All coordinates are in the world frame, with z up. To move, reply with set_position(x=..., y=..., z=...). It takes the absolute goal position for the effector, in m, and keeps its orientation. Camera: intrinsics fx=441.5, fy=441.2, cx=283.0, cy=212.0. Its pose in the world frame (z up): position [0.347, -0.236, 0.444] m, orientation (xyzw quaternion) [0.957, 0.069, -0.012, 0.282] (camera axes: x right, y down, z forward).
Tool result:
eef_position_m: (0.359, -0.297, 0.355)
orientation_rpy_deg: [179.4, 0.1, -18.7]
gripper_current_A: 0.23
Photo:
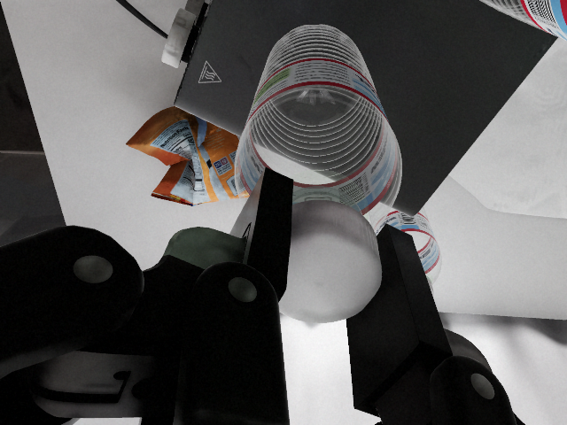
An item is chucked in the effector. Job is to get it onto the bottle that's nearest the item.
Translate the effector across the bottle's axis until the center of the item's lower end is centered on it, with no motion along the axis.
set_position(x=0.361, y=-0.311, z=0.355)
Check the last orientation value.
[179.4, 0.1, -18.7]
